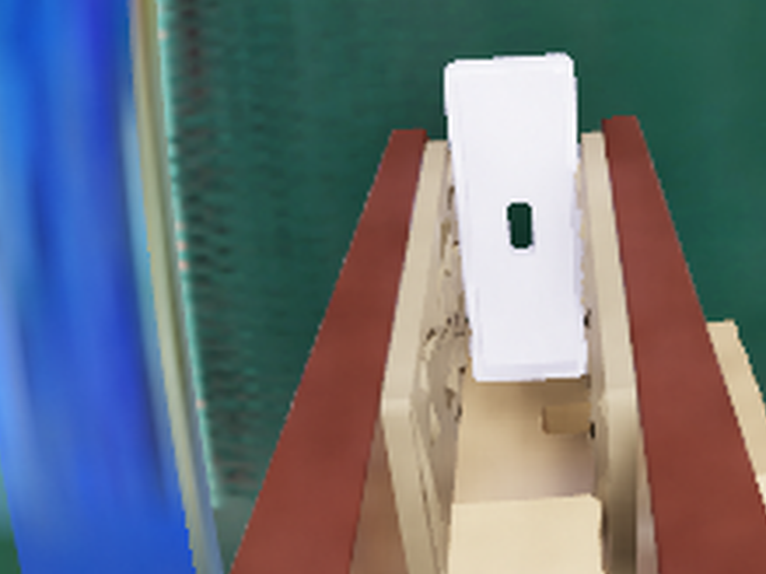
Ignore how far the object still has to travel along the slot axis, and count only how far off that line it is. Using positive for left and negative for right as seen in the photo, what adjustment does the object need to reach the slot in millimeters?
-7.7 mm
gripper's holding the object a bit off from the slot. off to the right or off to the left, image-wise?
to the left
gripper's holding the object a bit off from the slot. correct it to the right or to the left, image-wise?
to the right
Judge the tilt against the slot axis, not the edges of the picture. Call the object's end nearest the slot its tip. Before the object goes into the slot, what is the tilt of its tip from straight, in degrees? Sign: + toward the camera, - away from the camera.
-3°
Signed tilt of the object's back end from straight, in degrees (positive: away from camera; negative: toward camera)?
-3°
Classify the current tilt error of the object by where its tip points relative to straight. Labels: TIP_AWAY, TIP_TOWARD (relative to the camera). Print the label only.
TIP_AWAY
